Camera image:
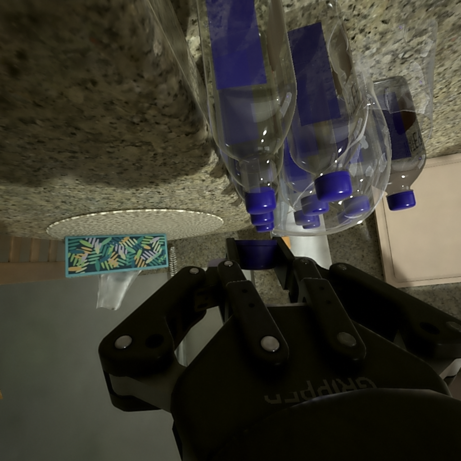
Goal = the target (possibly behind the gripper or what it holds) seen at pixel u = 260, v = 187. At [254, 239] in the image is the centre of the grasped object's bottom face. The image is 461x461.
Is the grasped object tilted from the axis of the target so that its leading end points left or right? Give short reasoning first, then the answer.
Leading end at [254, 239]
20 mm back along its center line: [255, 268]
If it were straight, that would be at [258, 268]
The difference has a component of 3.7 px left
At about 1.43 px/mm, that's 3.7 / 1.43 = 2.6 mm
Its tail end leans asin(2.6 / 20) = 7° that way, so its leading end points right
Answer: right
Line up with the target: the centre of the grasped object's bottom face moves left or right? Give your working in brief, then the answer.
Leading end at [254, 239], target at [260, 187]
Gap along the axis ≈ 36.9 mm
Pushed straight on, it lands at [248, 190]
Its miss has a component of 12.8 px left
Scale that way ≈ 1.38 px/mm
Offset = 12.8 / 1.38 = 9.3 mm
Answer: right
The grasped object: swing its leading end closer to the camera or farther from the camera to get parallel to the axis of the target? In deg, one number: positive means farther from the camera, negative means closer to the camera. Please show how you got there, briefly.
If it were straight, the grasped object would be seen about 84° from end-on
It's seen about 90° from end-on
Its tail end leans 90 - 84 = 6° farther from the camera, so its leading end points closer to the camera
Answer: 6
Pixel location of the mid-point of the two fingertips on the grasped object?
[252, 248]
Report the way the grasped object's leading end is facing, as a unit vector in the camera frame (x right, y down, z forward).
[0.00, -1.00, 0.04]
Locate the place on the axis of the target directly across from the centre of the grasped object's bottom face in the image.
[267, 237]
